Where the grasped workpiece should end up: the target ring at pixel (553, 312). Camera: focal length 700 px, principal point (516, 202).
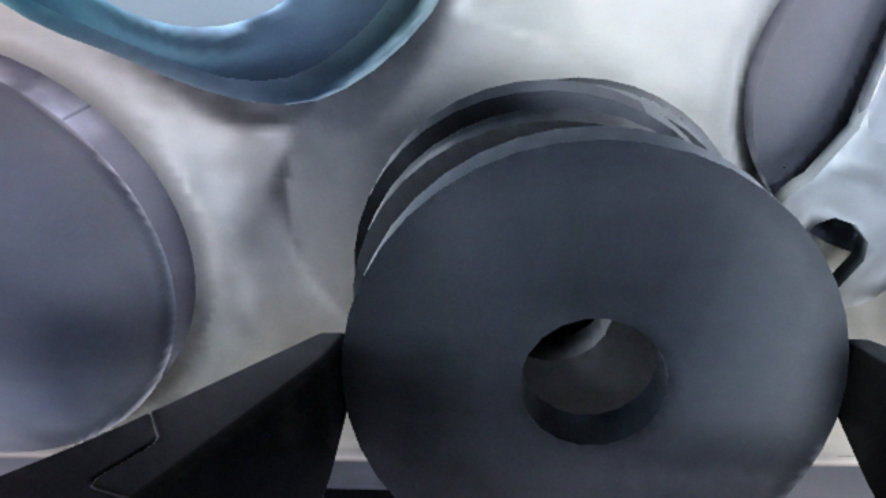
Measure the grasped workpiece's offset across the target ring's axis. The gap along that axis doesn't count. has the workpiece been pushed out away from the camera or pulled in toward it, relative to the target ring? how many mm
pulled in toward the camera, 4.0 mm

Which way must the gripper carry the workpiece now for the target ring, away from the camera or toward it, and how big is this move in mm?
Away from the camera, 4.0 mm.

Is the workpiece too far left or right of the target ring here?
right

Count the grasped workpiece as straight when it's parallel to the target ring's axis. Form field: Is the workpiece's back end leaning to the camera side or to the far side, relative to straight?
The back end leans 5° to the camera side.
